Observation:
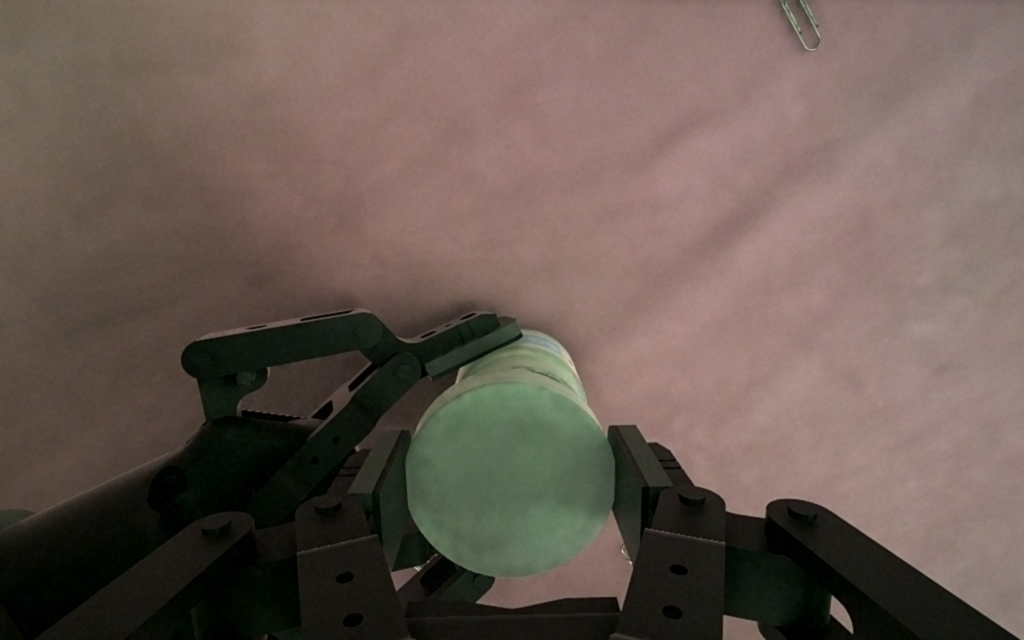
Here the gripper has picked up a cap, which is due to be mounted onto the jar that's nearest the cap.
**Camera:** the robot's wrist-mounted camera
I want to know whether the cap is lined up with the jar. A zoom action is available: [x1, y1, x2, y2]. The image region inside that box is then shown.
[380, 280, 680, 580]
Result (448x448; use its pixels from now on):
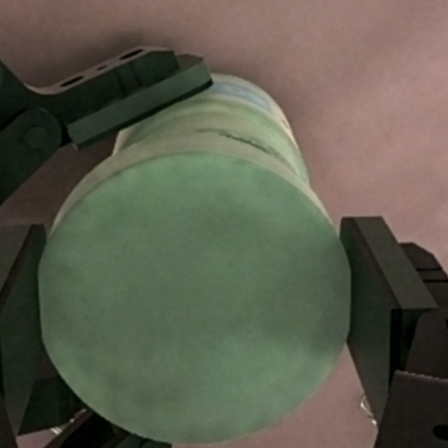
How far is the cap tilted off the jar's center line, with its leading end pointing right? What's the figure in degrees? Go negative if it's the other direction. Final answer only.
0
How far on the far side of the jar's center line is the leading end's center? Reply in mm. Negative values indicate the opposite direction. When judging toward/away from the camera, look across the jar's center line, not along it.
-4.3
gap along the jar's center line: 29.4 mm
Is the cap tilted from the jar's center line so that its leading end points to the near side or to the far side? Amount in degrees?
far side, 1°
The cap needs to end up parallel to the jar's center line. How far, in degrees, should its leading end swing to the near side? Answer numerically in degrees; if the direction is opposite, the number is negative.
1
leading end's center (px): (192, 271)
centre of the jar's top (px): (206, 226)
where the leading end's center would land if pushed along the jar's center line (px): (191, 209)
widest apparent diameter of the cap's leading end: 293 px
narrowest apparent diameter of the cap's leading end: 270 px
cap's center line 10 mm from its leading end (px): (192, 297)
